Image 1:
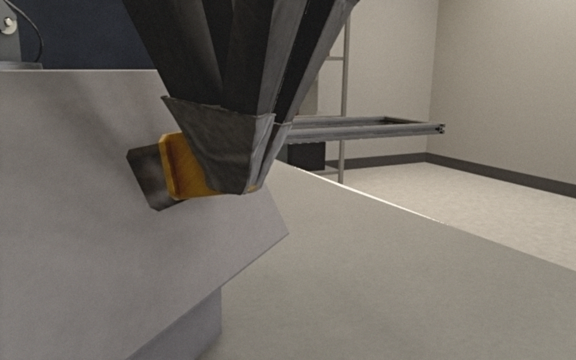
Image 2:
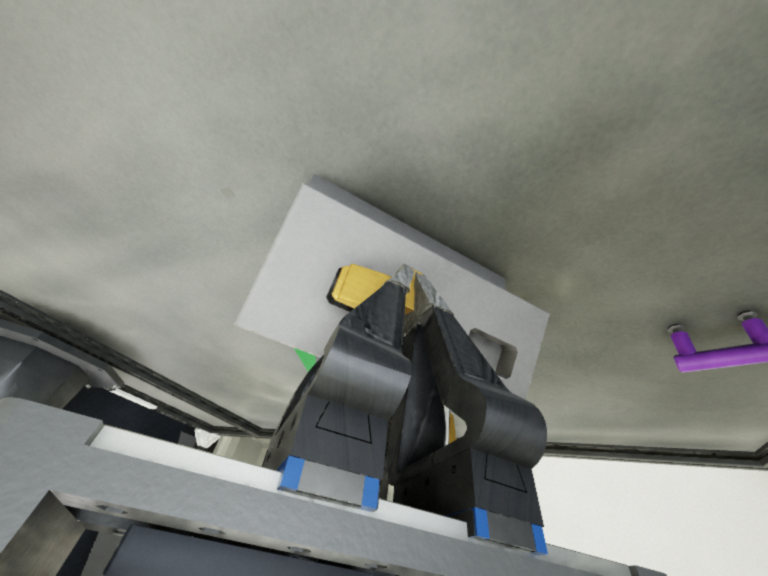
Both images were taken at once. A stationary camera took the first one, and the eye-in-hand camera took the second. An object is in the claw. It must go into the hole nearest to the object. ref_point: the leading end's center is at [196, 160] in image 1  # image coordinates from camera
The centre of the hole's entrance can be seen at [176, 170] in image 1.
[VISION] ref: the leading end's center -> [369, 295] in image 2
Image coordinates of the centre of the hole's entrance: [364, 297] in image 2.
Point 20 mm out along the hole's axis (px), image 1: [226, 142]
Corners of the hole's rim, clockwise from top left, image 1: [122, 150], [194, 135], [219, 186], [153, 214]
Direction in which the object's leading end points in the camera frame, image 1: [-0.92, 0.11, 0.38]
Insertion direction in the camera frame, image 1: [-0.81, 0.38, 0.44]
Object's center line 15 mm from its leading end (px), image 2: [382, 283]
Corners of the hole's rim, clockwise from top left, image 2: [340, 264], [401, 293], [388, 328], [324, 301]
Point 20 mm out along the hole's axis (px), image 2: [378, 294]
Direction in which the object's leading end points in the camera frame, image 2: [-0.39, 0.35, 0.85]
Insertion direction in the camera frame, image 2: [-0.34, 0.07, 0.94]
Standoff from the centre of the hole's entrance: 8.1 mm
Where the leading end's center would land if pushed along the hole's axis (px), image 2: [364, 296]
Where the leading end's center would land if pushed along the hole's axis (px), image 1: [176, 170]

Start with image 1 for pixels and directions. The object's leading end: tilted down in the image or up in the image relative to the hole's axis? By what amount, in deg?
17° up

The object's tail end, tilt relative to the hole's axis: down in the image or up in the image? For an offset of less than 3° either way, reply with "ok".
Down

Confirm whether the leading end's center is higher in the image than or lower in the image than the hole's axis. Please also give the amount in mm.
0.1 mm lower

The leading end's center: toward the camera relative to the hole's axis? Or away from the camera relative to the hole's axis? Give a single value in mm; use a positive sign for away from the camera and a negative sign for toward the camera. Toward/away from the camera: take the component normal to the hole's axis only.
0.1
